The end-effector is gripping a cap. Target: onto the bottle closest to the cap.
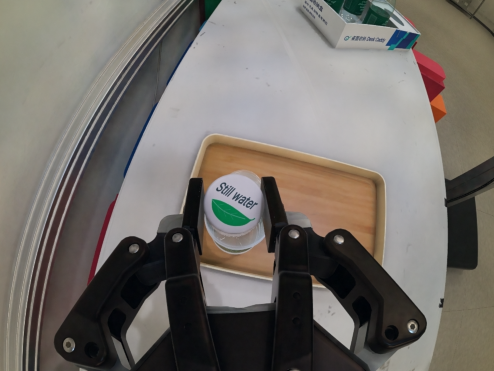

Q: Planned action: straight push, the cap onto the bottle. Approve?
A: No. Tilt the cap's rear end 4° farther from the camera, pivoting on its lower end. Move the cap 3.9 mm right and 14.6 mm farther from the camera. Then slide it straight on.
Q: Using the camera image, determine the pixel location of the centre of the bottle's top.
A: (243, 188)
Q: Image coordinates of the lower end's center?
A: (233, 208)
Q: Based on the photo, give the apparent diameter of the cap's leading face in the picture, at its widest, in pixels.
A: 57 px
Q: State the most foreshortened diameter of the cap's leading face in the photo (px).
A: 56 px
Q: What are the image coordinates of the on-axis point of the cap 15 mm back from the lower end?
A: (234, 203)
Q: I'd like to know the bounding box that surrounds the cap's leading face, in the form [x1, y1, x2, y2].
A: [205, 180, 262, 236]
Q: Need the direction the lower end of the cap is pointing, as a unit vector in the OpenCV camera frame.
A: [-0.07, 0.27, 0.96]
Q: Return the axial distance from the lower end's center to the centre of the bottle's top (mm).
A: 5.6 mm
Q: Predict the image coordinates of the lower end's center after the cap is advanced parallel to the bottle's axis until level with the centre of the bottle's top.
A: (233, 210)
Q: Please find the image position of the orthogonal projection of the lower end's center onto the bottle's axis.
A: (243, 185)
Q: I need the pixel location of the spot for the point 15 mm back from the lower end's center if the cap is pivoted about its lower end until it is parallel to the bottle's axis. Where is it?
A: (234, 201)
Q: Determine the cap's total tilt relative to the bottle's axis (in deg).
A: 4°
